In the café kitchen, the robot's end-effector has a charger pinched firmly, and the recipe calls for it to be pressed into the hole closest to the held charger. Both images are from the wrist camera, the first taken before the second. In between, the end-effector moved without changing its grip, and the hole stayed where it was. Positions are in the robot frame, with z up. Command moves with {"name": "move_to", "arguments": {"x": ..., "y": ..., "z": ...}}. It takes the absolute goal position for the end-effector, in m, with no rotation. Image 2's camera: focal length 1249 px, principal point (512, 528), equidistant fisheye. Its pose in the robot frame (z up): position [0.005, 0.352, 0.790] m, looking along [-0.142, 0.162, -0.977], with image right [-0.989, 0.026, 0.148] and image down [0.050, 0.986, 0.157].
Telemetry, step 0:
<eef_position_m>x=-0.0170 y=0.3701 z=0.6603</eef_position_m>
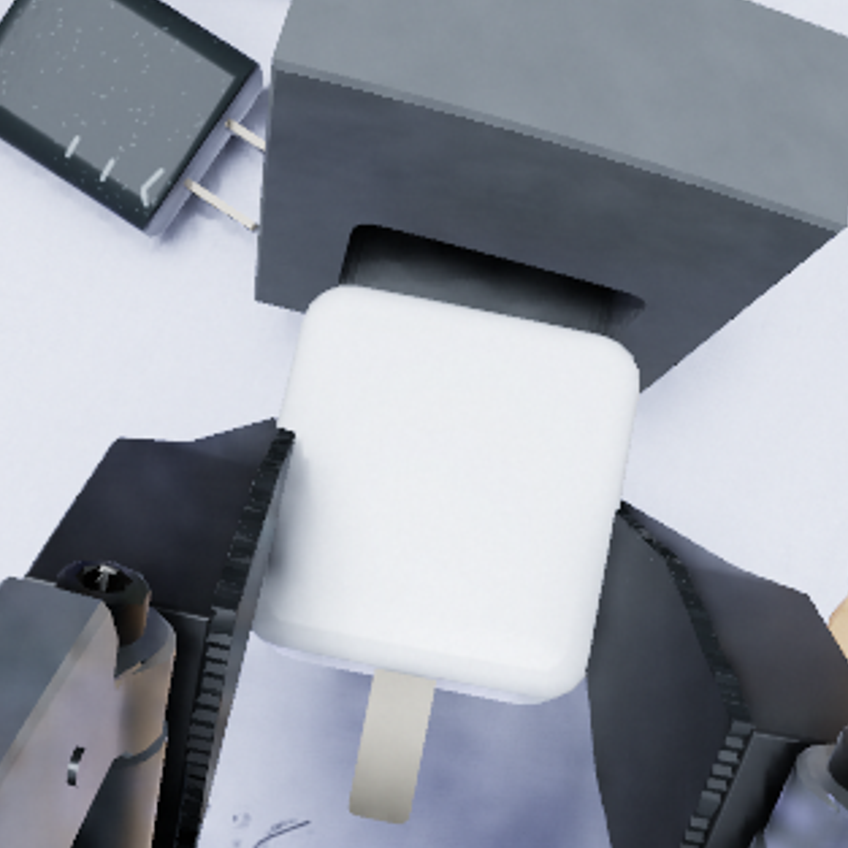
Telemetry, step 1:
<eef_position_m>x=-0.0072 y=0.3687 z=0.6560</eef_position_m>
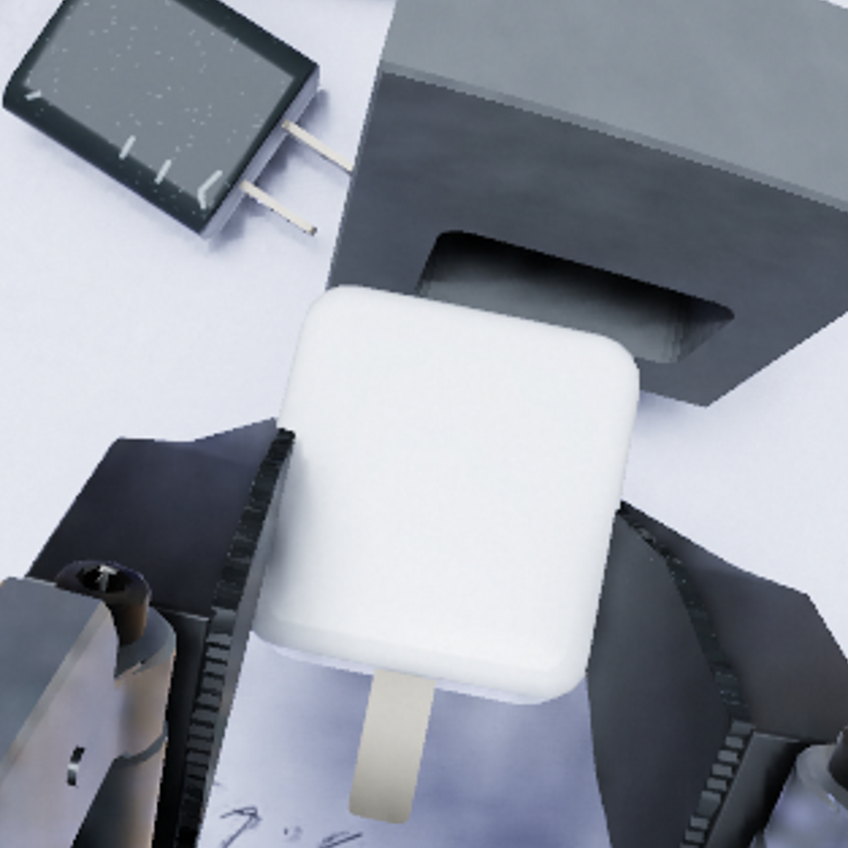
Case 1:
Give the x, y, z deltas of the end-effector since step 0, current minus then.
x=0.0098 y=-0.0014 z=-0.0043
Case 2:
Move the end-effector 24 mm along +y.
{"name": "move_to", "arguments": {"x": -0.0072, "y": 0.3927, "z": 0.6560}}
